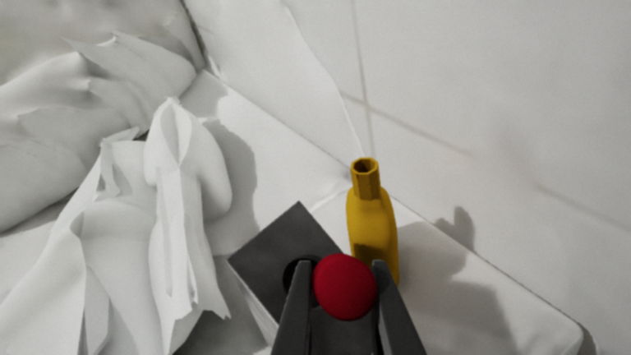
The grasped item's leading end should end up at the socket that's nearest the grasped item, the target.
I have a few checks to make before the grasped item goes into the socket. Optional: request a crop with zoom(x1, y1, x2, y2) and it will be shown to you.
zoom(230, 195, 390, 355)
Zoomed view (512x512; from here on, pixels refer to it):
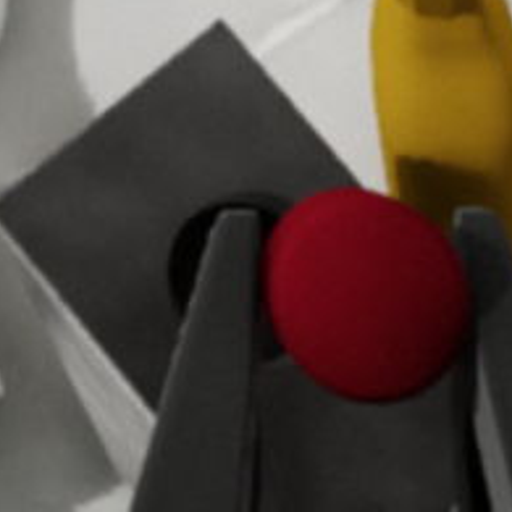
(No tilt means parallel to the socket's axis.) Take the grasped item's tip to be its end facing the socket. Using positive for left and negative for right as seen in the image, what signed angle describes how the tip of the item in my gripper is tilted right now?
-5°
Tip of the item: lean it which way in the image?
Left
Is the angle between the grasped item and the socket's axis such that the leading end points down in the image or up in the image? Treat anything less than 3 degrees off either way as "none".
up
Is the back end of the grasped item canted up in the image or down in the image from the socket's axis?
down
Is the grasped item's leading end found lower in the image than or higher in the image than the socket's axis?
lower
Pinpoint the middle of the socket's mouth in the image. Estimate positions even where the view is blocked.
x=253, y=279
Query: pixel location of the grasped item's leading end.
x=354, y=285
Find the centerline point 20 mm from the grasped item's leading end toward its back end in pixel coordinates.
x=387, y=300
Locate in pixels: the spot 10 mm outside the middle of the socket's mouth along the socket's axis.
x=267, y=275
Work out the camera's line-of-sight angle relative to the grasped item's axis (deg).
8 degrees
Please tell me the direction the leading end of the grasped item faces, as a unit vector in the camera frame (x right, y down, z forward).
[-0.07, 0.19, 0.98]
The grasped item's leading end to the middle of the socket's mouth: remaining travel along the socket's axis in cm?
Can't tell exactly from nearly end-on: probably 2.40 to 4.00 cm. A side view would settle it.
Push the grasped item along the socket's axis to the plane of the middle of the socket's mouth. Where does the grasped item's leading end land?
x=300, y=295
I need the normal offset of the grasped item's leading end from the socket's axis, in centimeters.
0.56 cm
